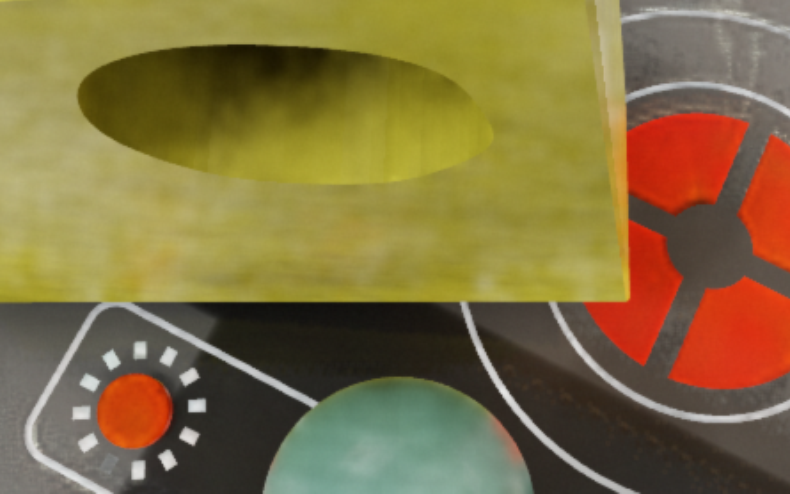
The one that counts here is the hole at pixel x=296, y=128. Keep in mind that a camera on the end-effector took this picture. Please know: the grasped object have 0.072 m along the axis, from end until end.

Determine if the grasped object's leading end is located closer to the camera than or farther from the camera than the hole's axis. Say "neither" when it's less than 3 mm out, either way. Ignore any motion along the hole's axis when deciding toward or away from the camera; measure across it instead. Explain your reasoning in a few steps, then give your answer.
Leading end at (403, 377), hole at (296, 128)
Gap along the axis ≈ 16.0 mm
Pushed straight in, it lands at (410, 199)
Its miss has a component of 63.8 px farther from the camera
Scale that way ≈ 3.51 px/mm
Offset = 63.8 / 3.51 = 18.2 mm
Final answer: Farther
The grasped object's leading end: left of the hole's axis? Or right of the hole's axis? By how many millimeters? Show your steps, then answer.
Leading end at (403, 377), hole at (296, 128)
Gap along the axis ≈ 16.0 mm
Pushed straight in, it lands at (410, 199)
Its miss has a component of 115.9 px right
Scale that way ≈ 12.21 px/mm
Offset = 115.9 / 12.21 = 9.5 mm
Final answer: 9.5 mm right
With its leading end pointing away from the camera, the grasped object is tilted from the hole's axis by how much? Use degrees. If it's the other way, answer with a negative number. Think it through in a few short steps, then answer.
If it were straight, the grasped object would be seen about 86° from end-on
It's seen about 87° from end-on
Its tail end leans 87 - 86 = 1° farther from the camera, so its leading end points closer to the camera
Final answer: -1
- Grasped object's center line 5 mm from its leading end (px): (401, 436)
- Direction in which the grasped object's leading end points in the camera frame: [0.03, -0.97, 0.23]
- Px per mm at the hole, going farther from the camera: 4.6
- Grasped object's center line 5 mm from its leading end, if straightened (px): (401, 436)
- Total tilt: 1°
